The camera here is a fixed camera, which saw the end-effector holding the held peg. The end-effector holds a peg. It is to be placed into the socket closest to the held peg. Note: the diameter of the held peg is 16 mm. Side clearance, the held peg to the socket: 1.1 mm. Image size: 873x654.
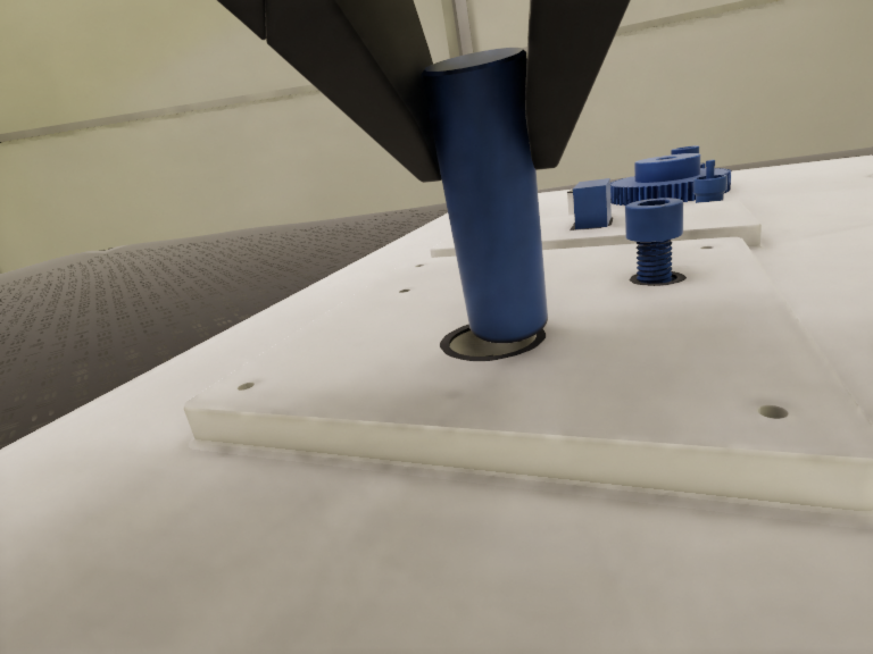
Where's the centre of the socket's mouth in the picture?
(492, 338)
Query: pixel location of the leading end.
(508, 321)
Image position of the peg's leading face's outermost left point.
(469, 326)
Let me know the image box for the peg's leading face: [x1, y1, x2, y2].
[469, 300, 548, 345]
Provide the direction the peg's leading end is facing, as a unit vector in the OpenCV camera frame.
[0.19, 0.81, 0.55]
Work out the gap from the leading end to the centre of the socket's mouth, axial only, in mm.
3
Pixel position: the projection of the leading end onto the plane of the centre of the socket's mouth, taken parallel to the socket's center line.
(510, 336)
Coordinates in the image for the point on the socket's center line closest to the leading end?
(490, 323)
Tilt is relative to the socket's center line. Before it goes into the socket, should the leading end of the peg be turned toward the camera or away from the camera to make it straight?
toward
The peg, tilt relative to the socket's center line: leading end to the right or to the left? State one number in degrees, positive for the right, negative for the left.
1
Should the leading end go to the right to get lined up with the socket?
No
